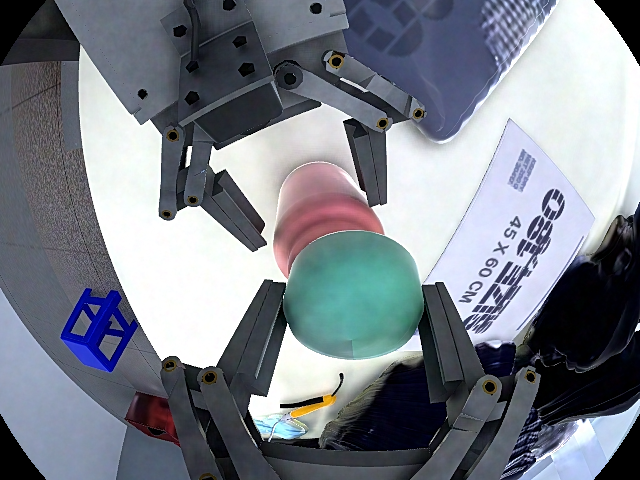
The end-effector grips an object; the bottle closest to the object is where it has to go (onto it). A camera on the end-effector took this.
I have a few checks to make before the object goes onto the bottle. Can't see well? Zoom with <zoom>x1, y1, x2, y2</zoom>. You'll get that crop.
<zoom>230, 180, 430, 380</zoom>
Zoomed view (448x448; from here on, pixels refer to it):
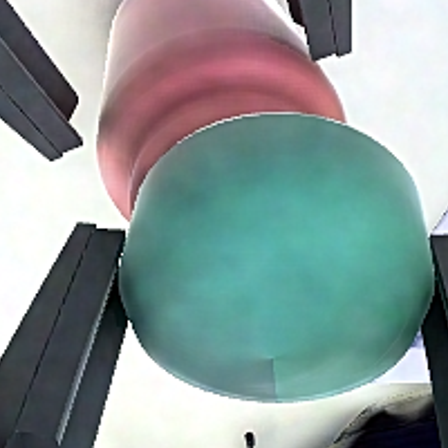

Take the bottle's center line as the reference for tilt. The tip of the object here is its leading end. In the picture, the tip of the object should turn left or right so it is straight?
left

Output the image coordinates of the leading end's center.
(278, 226)

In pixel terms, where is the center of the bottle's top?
(237, 206)

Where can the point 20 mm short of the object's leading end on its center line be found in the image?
(276, 284)

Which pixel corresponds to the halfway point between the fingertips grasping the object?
(277, 240)

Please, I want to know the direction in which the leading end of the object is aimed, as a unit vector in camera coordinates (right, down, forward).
[0.13, -0.55, 0.83]

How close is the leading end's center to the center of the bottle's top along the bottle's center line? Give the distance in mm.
9.7 mm

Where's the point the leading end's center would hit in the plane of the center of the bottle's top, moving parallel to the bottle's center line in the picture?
(270, 203)
